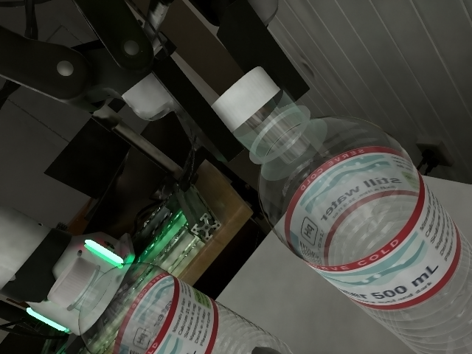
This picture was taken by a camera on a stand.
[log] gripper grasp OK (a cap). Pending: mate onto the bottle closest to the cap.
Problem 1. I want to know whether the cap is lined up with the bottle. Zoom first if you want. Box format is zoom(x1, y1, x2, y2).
zoom(200, 30, 350, 180)
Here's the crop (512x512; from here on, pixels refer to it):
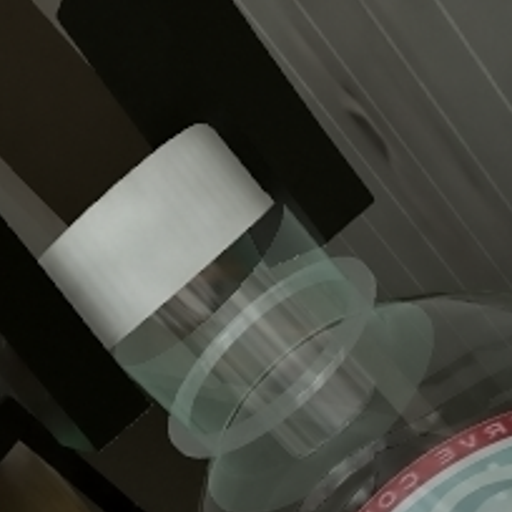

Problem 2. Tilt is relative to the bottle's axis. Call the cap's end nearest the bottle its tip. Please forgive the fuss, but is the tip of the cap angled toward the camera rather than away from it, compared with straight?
Yes

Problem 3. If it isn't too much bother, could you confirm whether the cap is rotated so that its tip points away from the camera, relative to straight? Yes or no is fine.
No

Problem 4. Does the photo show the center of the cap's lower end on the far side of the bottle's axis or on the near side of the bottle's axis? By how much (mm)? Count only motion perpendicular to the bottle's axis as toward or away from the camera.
far side, 2.5 mm

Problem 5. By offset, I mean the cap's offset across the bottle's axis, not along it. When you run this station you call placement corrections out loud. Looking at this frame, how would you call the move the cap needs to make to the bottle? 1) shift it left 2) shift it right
2

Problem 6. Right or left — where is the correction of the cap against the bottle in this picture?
Right

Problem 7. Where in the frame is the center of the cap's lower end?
(174, 289)

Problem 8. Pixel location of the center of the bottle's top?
(260, 350)

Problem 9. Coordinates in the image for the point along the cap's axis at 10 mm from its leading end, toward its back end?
(114, 216)

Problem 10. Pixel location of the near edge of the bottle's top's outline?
(300, 390)

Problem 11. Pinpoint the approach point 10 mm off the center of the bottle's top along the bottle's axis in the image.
(201, 288)

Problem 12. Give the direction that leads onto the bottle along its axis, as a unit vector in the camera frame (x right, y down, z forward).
[0.69, 0.61, 0.39]

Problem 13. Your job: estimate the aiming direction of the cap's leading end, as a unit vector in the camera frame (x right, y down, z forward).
[0.65, 0.74, 0.16]

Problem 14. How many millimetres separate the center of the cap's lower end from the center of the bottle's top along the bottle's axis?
11.3 mm

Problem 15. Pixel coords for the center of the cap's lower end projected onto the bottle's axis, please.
(193, 279)

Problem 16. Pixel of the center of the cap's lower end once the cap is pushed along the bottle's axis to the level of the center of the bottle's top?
(240, 358)

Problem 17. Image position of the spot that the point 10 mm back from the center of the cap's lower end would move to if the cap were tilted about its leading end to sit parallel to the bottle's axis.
(110, 222)
